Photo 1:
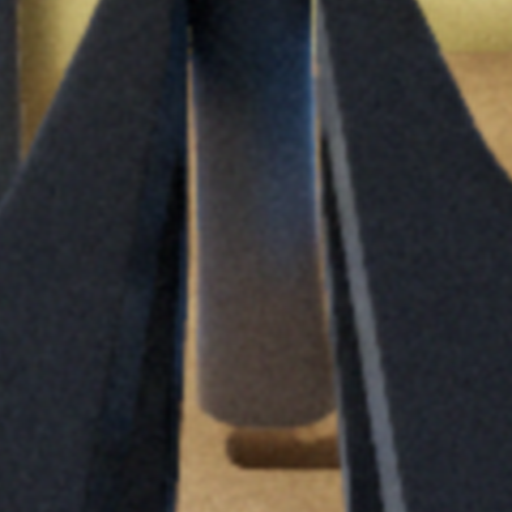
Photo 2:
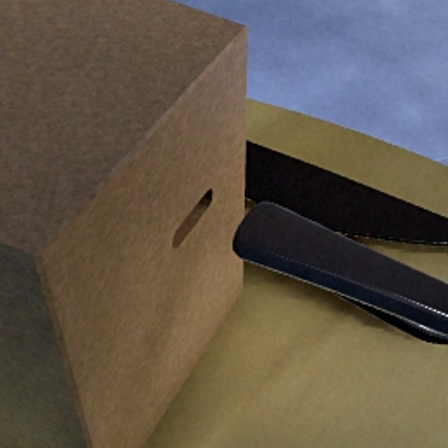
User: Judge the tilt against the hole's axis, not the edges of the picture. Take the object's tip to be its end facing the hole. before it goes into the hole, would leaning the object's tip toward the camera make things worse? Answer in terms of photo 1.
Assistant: yes
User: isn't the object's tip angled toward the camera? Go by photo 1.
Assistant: yes
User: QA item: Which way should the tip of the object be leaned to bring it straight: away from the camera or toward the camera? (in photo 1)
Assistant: The tip should be leaned 4° away from the camera.
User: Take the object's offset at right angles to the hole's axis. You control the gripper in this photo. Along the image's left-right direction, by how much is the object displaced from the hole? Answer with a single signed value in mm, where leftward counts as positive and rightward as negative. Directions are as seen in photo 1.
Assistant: +2.9 mm
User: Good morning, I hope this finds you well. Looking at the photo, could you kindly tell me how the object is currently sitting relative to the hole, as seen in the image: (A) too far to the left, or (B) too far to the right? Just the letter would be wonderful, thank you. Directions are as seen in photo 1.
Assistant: A
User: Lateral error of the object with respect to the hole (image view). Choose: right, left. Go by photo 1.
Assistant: Left
